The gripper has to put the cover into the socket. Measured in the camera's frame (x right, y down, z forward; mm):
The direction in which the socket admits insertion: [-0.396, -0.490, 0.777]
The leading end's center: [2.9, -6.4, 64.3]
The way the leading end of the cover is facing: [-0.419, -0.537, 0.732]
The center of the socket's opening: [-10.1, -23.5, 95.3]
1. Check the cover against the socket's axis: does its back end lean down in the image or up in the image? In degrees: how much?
4° down

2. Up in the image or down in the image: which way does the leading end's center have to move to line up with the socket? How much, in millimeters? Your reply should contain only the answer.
2.1 mm down

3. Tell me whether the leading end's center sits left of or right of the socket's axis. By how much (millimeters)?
2.0 mm left

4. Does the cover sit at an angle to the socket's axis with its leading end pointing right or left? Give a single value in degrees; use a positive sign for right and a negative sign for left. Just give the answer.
-1
